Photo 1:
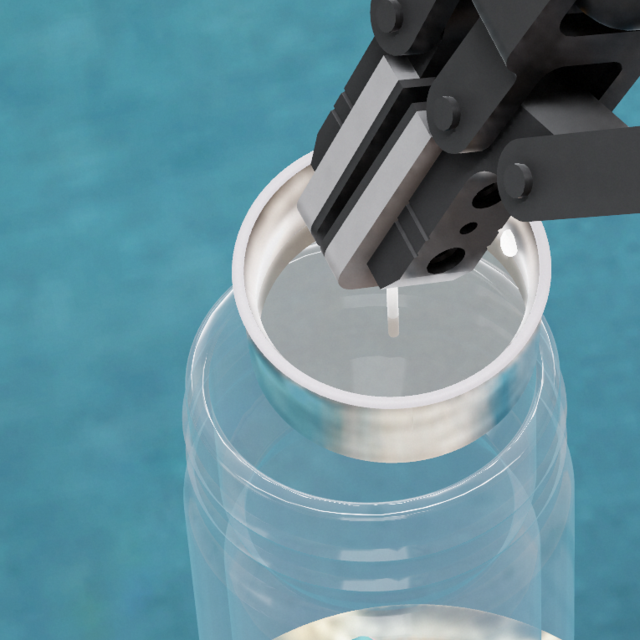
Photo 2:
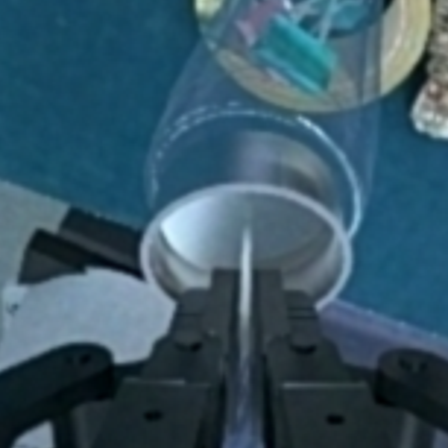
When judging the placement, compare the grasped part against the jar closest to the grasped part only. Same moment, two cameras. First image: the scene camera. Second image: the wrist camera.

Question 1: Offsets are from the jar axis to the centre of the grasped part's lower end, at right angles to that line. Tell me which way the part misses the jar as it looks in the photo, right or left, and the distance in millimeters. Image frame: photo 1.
Right, 3.9 millimeters

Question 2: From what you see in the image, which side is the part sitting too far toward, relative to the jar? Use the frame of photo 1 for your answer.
The right

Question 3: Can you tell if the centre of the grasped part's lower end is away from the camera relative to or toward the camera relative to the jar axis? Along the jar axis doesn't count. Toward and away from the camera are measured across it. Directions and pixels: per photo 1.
Away

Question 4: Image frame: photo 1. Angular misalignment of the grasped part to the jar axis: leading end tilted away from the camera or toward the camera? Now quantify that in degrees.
Away, 11 degrees

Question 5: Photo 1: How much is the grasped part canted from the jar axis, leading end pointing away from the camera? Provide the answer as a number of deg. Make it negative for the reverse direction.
11
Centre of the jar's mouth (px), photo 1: (372, 369)
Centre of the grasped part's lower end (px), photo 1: (393, 334)
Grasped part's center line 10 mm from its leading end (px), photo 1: (392, 304)
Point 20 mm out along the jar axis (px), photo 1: (367, 289)
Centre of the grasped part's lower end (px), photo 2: (247, 202)
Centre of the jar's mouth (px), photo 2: (251, 201)
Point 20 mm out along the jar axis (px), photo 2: (237, 250)
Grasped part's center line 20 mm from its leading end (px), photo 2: (246, 259)
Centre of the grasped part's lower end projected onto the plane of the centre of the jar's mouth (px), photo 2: (251, 188)
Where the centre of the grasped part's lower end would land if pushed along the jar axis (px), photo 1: (395, 359)

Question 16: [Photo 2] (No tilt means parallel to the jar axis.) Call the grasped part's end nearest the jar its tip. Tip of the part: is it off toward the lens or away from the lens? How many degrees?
Toward the lens, 2°

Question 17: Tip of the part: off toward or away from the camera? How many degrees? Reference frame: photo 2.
Toward, 2°
